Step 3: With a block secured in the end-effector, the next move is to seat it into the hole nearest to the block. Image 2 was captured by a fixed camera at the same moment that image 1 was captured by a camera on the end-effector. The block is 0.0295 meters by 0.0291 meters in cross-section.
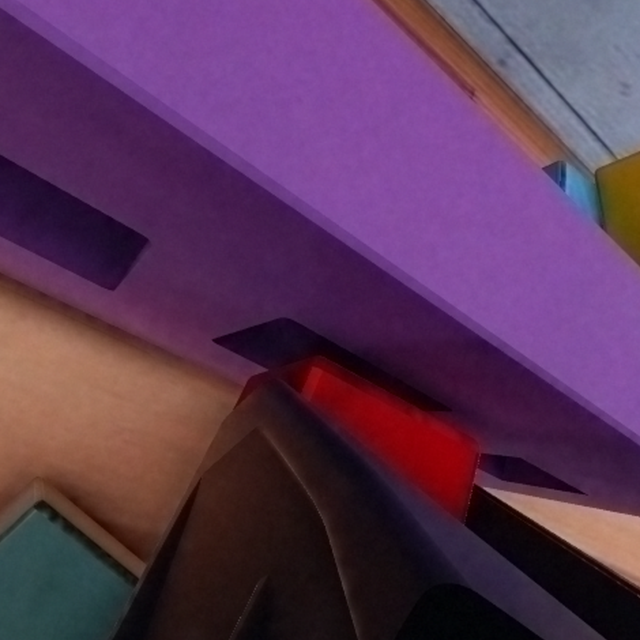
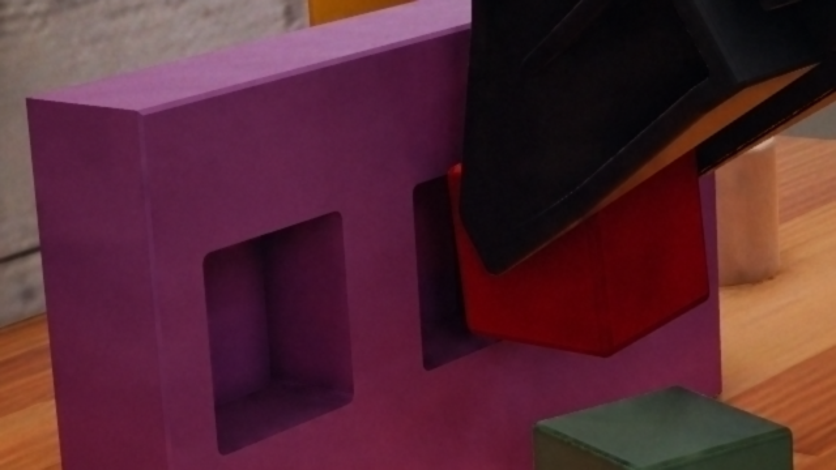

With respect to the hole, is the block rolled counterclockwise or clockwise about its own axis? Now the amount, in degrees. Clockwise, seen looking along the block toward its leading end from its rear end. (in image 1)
counterclockwise, 5.6°
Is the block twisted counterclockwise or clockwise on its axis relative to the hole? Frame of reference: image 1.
counterclockwise
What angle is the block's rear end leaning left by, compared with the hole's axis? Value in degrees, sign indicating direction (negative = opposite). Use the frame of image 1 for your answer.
1.3
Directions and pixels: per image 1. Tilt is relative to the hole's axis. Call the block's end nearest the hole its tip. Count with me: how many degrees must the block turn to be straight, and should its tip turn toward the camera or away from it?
1.5 degrees, toward the camera.
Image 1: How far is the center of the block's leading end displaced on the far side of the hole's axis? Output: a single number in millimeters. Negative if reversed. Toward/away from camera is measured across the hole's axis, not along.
-1.8
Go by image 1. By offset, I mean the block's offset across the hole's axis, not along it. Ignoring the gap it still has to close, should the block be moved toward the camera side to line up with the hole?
No
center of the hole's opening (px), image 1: (323, 373)
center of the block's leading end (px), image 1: (357, 403)
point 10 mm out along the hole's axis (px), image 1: (300, 433)
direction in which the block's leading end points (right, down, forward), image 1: [0.32, -0.81, 0.49]
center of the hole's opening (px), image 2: (477, 258)
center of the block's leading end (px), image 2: (509, 225)
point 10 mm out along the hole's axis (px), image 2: (524, 265)
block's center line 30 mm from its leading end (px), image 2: (653, 244)
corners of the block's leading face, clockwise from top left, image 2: (442, 168), (552, 117), (572, 278), (464, 335)
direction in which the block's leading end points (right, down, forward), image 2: [-0.75, -0.11, 0.66]
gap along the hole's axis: 3.1 mm
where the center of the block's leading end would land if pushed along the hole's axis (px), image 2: (494, 223)
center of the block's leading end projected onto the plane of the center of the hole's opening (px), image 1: (363, 385)
